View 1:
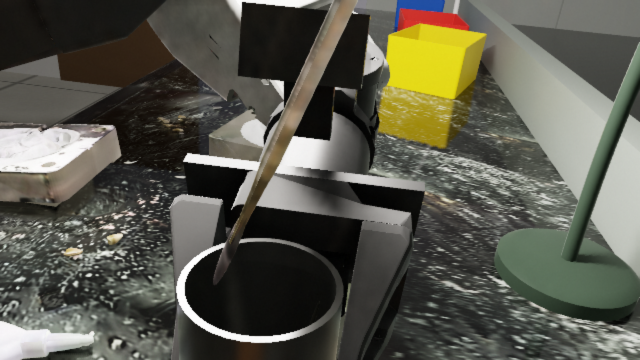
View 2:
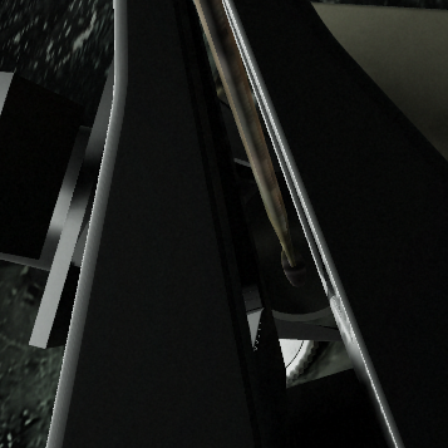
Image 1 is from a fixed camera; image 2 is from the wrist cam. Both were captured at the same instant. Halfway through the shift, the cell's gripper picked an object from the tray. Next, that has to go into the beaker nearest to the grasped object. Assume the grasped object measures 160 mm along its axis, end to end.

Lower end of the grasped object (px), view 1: (213, 284)
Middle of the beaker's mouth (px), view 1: (261, 282)
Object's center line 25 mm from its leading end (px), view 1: (243, 217)
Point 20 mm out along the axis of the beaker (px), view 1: (264, 221)
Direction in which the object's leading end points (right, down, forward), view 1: [-0.41, 0.77, 0.49]
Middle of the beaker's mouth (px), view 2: (297, 242)
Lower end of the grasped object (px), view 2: (300, 287)
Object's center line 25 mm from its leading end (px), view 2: (288, 249)
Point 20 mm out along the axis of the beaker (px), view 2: (276, 232)
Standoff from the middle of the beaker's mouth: 0.5 mm
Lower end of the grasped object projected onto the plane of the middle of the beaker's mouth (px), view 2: (301, 287)
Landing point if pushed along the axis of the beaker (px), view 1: (213, 285)

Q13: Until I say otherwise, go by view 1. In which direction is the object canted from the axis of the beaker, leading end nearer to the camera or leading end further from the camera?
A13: Further

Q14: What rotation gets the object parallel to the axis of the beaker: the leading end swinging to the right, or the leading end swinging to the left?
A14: Right

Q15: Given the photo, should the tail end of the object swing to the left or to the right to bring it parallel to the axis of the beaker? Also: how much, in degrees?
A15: Left, 18°

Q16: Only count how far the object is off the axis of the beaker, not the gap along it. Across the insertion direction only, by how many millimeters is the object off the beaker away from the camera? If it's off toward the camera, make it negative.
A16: -0.9 mm

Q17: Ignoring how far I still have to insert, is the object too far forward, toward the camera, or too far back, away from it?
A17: It's too far forward.
